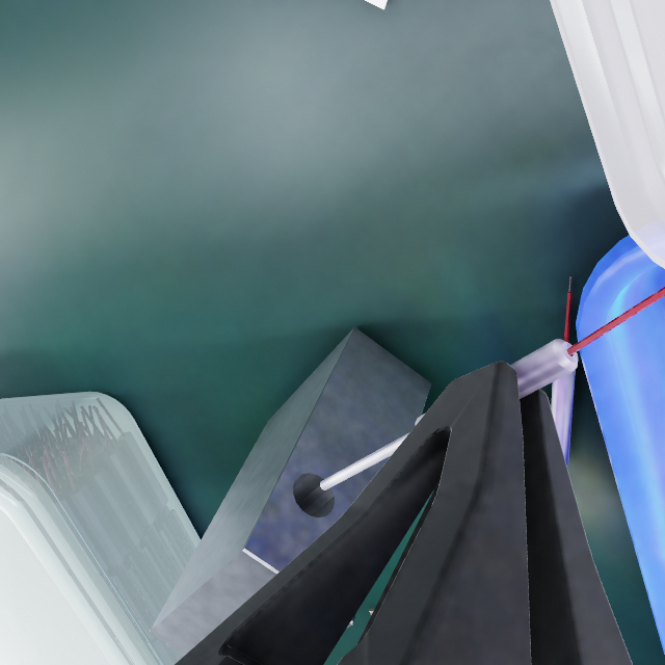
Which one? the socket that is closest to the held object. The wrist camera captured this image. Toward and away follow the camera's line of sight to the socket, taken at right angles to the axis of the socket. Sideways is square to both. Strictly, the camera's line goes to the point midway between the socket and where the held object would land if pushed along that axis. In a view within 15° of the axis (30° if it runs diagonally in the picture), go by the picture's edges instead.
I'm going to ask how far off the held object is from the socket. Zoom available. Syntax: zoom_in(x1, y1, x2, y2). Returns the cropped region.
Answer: zoom_in(230, 390, 440, 600)
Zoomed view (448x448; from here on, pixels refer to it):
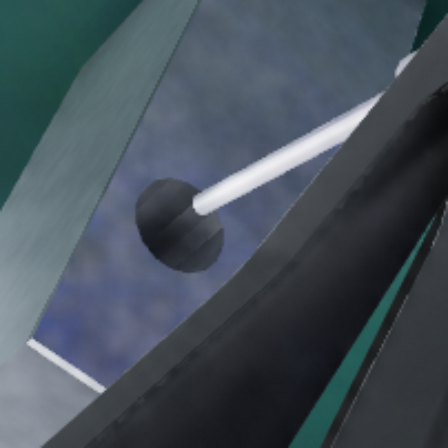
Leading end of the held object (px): (199, 205)
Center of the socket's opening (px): (180, 224)
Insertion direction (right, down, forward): [-0.51, 0.57, 0.64]
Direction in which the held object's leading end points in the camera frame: [-0.57, 0.45, 0.69]
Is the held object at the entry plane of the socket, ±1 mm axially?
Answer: No
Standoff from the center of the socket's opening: 9.8 mm
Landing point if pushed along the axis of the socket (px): (155, 243)
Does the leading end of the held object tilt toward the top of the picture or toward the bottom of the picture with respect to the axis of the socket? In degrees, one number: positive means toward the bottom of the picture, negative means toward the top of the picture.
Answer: -8
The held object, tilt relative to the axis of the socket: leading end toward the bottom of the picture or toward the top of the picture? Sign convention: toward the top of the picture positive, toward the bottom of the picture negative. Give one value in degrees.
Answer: 8
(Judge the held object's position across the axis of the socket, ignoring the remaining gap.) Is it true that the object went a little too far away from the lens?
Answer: No
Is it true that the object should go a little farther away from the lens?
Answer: Yes
